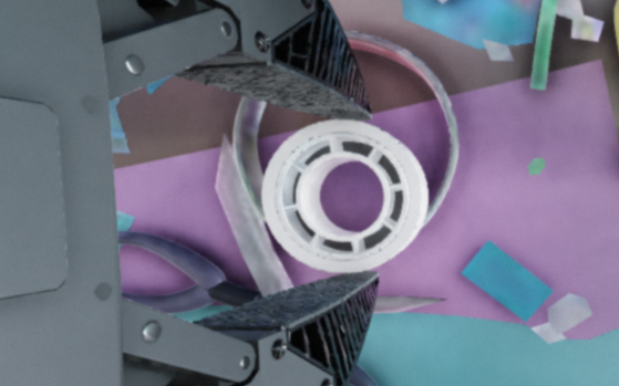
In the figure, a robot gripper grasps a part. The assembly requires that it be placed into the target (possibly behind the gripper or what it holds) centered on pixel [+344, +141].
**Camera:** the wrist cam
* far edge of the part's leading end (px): [284, 186]
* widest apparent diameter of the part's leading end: 145 px
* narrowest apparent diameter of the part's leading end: 139 px
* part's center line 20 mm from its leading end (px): [343, 196]
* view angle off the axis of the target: 19.6°
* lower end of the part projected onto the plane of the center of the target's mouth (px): [364, 196]
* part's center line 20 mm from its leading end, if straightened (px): [337, 196]
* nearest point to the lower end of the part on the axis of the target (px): [336, 139]

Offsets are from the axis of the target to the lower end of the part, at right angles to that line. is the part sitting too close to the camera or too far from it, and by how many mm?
too close to the camera, 10 mm

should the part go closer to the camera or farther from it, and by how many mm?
farther from the camera, 10 mm

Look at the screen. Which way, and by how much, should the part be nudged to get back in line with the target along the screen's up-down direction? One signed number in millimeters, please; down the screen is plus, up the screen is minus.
-20 mm

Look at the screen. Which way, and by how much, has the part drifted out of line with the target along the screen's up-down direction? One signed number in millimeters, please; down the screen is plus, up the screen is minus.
+20 mm

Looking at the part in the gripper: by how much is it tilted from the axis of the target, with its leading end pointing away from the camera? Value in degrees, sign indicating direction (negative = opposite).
5.3

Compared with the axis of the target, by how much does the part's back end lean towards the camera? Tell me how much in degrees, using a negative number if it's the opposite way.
5.3
